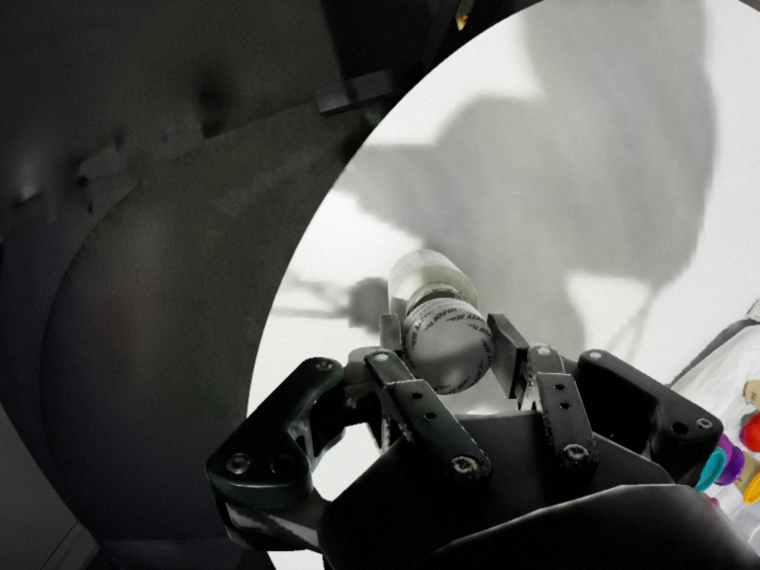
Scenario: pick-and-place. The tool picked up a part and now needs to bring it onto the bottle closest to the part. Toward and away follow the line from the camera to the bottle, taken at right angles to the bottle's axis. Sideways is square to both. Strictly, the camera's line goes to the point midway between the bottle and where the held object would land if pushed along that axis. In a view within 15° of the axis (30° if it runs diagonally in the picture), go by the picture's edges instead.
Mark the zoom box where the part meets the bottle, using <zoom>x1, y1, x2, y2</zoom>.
<zoom>340, 230, 510, 400</zoom>
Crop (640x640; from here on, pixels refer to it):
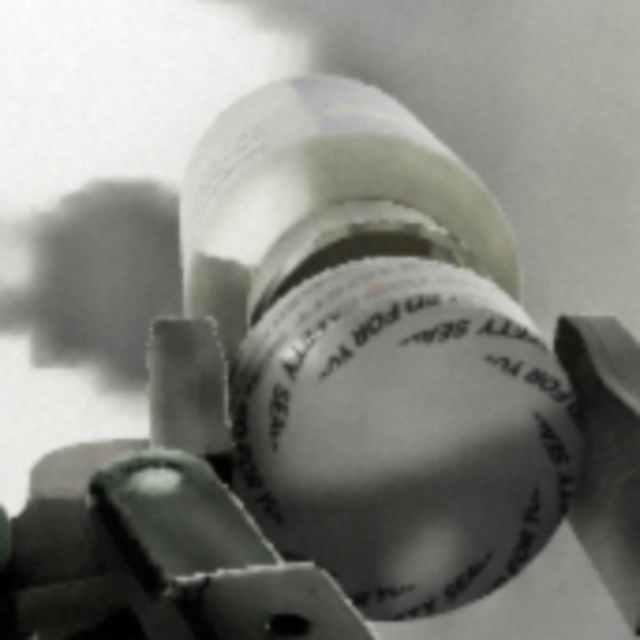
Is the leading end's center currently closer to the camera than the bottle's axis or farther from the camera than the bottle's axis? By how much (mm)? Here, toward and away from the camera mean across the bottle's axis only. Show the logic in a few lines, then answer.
Leading end at (382, 404), bottle at (380, 351)
Gap along the axis ≈ 6.6 mm
Pushed straight on, it lands at (374, 385)
Its miss has a component of 28.8 px farther from the camera
Scale that way ≈ 7.62 px/mm
Offset = 28.8 / 7.62 = 3.8 mm
Answer: Farther, 3.8 mm
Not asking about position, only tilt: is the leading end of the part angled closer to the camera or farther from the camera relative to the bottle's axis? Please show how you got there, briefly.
If it were straight, the part would be seen about 22° from end-on
It's seen about 26° from end-on
Its rear end leans 26 - 22 = 4° farther from the camera, so its leading end points closer to the camera
Answer: Closer
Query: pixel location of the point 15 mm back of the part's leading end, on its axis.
(405, 459)
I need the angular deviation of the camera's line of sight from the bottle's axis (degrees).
20°
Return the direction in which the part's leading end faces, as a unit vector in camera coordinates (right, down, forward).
[-0.02, -0.29, 0.96]
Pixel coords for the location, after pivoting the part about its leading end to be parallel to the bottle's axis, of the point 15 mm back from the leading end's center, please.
(402, 451)
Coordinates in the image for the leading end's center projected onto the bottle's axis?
(388, 369)
